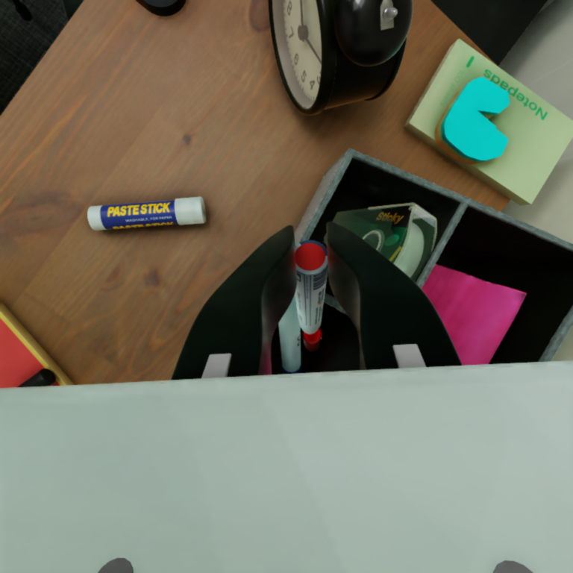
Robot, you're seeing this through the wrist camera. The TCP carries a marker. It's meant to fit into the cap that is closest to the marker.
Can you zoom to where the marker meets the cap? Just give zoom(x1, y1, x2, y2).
zoom(240, 270, 340, 370)
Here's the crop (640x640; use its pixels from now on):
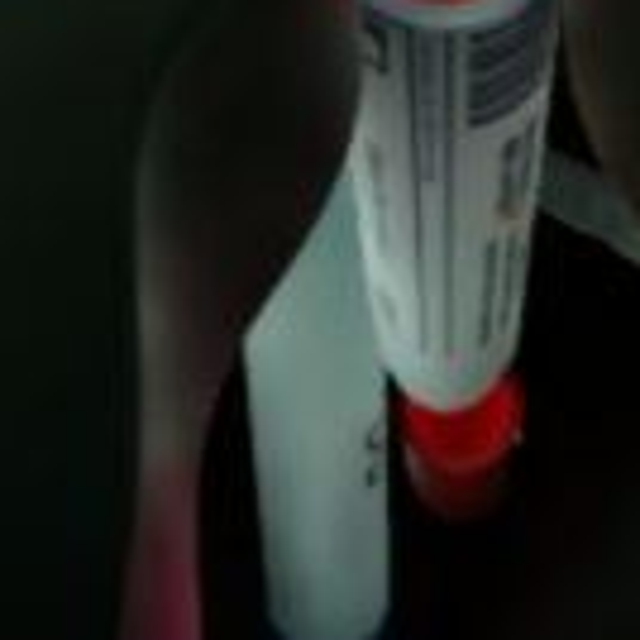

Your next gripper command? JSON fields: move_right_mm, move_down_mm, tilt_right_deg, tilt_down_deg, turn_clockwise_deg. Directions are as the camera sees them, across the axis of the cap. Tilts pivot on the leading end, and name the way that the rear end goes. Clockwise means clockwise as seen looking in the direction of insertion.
{"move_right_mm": 1.5, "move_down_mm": 0.4, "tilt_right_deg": 0, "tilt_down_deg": 0, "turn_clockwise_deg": 0}

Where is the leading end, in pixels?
(446, 400)

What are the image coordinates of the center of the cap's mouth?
(459, 407)

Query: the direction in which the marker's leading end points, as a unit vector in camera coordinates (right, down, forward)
[0.06, 0.38, 0.92]

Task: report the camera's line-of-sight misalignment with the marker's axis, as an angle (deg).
15°

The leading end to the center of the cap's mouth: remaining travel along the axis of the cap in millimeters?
Can't tell exactly from nearly end-on: probably 0 to 11 mm. A look from the side would settle it.

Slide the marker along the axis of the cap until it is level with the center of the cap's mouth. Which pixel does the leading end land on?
(446, 403)
